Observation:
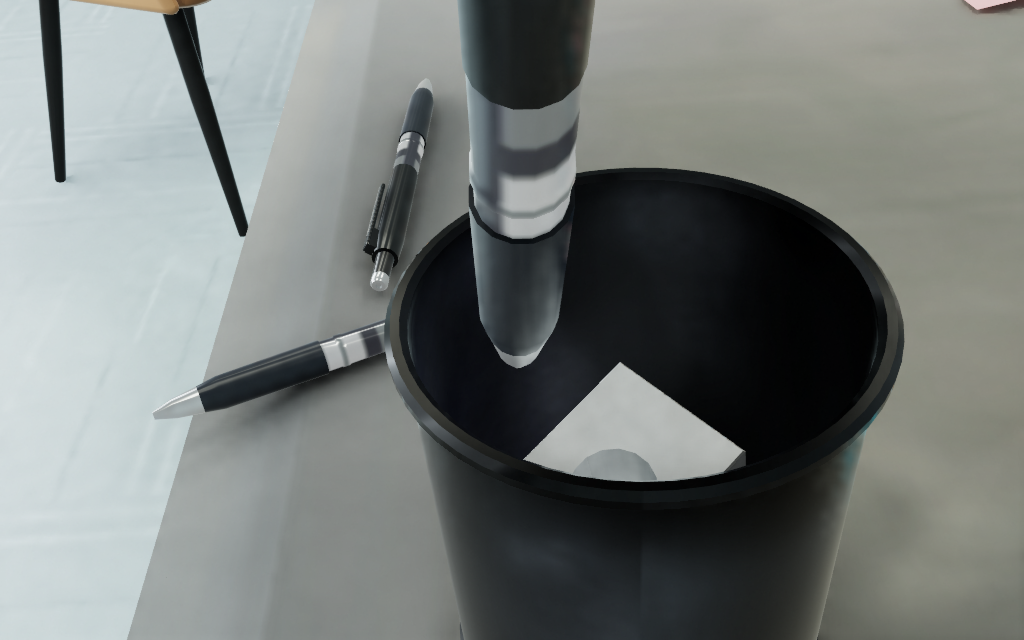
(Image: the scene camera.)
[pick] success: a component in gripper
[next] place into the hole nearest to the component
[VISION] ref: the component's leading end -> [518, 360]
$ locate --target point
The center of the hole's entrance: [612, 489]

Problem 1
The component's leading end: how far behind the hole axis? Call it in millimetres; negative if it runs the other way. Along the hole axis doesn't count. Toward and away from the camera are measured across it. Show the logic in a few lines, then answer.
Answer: Leading end at [518, 360], hole at [612, 489]
Gap along the axis ≈ 41.3 mm
Pushed straight in, it lands at [560, 480]
Its miss has a component of 24.0 px away from the viewer
Scale that way ≈ 5.11 px/mm
Offset = 24.0 / 5.11 = 4.7 mm
Final answer: +4.7
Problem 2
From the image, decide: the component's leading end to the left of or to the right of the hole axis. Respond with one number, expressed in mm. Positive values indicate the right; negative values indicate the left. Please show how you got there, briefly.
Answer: Leading end at [518, 360], hole at [612, 489]
Gap along the axis ≈ 41.3 mm
Pushed straight in, it lands at [560, 480]
Its miss has a component of 47.3 px to the left
Scale that way ≈ 5.61 px/mm
Offset = 47.3 / 5.61 = 8.4 mm
Final answer: -8.4
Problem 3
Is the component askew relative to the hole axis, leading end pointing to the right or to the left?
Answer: left
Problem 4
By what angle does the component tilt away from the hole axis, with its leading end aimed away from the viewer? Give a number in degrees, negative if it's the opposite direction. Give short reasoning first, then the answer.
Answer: Leading end at [518, 360]
50 mm back along its center line: [521, 204]
If it were straight, that would be at [433, 122]
The difference has a component of 90.3 px toward the viewer
At about 6.8 px/mm, that's 90.3 / 6.8 = 13.3 mm
Its back end leans asin(13.3 / 50) = 15° that way, so its leading end points away from the viewer
Final answer: +15
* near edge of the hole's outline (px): [625, 529]
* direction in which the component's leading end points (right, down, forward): [0.00, 0.36, 0.93]
